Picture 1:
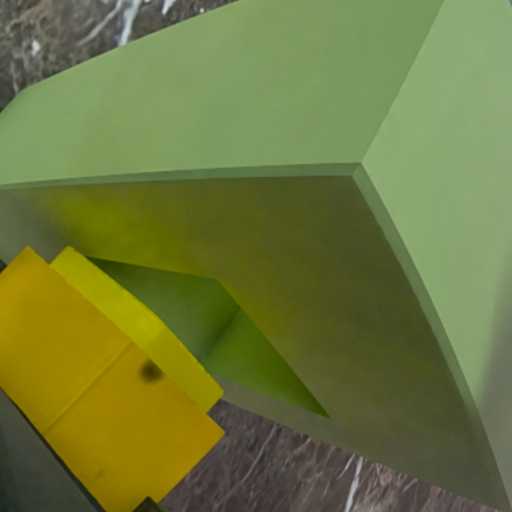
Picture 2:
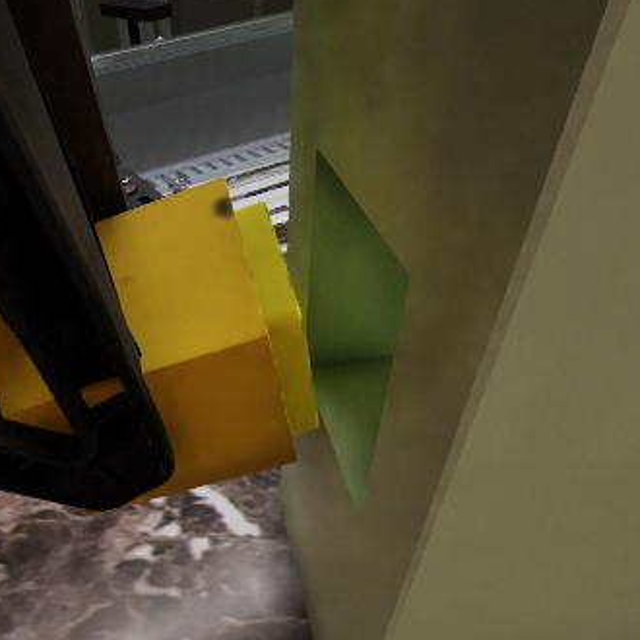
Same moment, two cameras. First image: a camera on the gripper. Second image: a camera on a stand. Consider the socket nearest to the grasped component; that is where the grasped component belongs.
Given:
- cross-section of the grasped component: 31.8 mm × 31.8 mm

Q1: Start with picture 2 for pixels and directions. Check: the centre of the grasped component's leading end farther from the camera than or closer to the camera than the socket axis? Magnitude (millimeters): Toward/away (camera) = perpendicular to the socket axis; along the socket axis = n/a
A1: 9.4 mm farther

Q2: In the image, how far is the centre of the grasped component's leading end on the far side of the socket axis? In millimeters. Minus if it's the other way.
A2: 9.4

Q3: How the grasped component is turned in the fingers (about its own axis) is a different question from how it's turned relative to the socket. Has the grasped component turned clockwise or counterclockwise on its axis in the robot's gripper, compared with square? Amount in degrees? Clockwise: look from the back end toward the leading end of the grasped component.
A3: 13° clockwise

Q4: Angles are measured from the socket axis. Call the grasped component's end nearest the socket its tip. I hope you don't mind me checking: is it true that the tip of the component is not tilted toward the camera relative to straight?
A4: No

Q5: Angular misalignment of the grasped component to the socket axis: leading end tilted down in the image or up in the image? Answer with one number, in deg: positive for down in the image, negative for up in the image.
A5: -9

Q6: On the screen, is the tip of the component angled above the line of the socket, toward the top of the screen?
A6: Yes

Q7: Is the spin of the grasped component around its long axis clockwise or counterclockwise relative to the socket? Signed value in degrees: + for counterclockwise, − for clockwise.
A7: -14

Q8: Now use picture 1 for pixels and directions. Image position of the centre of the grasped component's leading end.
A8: (147, 318)

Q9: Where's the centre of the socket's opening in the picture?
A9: (204, 335)

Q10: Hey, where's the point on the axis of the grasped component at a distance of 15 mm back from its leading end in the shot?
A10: (82, 386)

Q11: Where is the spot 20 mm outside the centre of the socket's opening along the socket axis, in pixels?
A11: (134, 433)

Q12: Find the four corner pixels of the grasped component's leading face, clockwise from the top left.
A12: (62, 239), (155, 313), (230, 398), (141, 322)

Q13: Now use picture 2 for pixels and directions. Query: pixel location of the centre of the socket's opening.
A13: (338, 337)

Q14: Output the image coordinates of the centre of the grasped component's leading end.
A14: (293, 319)

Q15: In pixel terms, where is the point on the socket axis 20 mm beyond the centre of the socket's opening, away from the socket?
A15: (196, 356)

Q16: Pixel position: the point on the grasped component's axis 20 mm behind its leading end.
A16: (171, 357)

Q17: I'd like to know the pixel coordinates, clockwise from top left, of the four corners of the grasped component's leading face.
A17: (262, 190), (304, 323), (320, 434), (285, 317)

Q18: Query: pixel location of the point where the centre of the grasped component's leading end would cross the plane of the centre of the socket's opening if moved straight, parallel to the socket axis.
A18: (321, 316)

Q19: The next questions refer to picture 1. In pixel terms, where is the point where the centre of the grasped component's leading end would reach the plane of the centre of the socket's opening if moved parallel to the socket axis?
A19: (162, 297)
